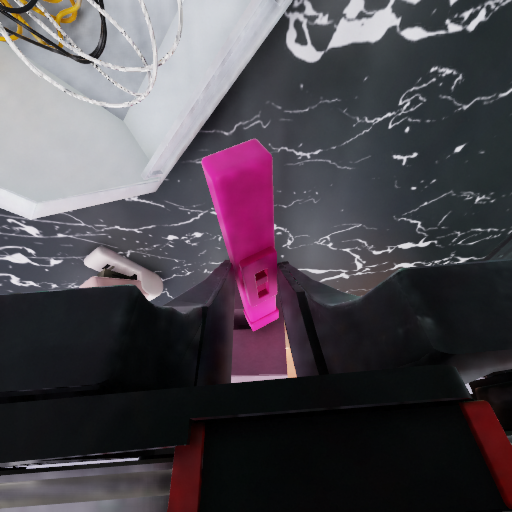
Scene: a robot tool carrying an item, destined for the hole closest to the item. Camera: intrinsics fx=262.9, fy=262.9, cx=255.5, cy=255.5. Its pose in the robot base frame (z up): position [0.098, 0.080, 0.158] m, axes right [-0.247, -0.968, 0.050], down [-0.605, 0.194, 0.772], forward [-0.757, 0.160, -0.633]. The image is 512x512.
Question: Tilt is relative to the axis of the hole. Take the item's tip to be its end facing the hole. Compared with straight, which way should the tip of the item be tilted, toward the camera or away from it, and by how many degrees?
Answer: Toward the camera, 6°
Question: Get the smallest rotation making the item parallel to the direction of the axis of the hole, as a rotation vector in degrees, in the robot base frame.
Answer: [1, 6, 1]
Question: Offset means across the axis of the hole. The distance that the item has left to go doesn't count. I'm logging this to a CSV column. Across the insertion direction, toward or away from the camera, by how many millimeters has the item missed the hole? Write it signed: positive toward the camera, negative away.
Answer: 8
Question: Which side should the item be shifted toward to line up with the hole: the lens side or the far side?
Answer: the far side
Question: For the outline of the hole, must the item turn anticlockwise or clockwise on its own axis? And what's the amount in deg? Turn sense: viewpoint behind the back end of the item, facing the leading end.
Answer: clockwise, 28°
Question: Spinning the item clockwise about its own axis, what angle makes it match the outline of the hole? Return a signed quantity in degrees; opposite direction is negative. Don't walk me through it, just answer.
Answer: 28
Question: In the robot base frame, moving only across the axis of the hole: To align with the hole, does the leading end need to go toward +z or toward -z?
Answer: -z
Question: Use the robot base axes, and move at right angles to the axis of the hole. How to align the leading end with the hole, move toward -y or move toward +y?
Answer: +y
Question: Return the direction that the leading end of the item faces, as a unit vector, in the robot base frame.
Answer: [-0.98, 0.17, -0.11]
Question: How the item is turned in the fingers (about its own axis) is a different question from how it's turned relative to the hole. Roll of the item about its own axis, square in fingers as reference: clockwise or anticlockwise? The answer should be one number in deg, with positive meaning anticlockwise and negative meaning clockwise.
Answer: 24
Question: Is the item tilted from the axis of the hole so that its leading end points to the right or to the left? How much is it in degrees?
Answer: 0°
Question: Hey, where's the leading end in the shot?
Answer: (262, 317)
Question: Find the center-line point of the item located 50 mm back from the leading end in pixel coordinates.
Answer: (258, 290)
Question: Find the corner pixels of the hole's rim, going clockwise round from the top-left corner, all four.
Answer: (225, 309), (256, 308), (256, 329), (223, 330)
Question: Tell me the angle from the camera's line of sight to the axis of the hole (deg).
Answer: 27°
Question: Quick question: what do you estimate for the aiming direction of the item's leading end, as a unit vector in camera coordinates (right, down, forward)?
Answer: [0.07, 0.54, 0.84]
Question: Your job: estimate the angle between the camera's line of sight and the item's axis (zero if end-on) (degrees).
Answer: 20°
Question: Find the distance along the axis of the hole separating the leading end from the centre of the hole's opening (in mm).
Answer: 8 mm
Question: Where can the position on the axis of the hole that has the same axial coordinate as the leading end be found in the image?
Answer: (239, 314)
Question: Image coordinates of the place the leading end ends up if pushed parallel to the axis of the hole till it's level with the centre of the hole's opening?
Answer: (262, 321)
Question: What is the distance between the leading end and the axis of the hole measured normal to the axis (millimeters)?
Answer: 19 mm
